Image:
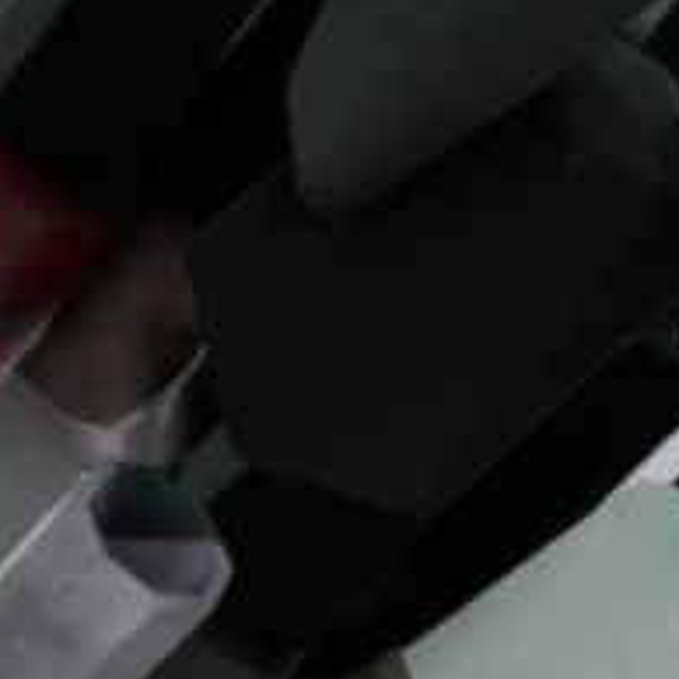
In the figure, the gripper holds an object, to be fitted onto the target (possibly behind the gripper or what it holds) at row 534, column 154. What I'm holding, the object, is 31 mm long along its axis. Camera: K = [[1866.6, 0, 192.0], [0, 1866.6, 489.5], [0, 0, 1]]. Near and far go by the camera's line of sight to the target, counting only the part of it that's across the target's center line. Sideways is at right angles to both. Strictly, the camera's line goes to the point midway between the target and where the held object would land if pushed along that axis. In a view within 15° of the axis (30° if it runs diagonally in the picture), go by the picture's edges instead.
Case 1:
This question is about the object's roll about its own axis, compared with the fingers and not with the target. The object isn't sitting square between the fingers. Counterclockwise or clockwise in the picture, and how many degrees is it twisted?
Counterclockwise, 14.9°

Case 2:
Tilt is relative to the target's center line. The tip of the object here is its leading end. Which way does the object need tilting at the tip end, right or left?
Right
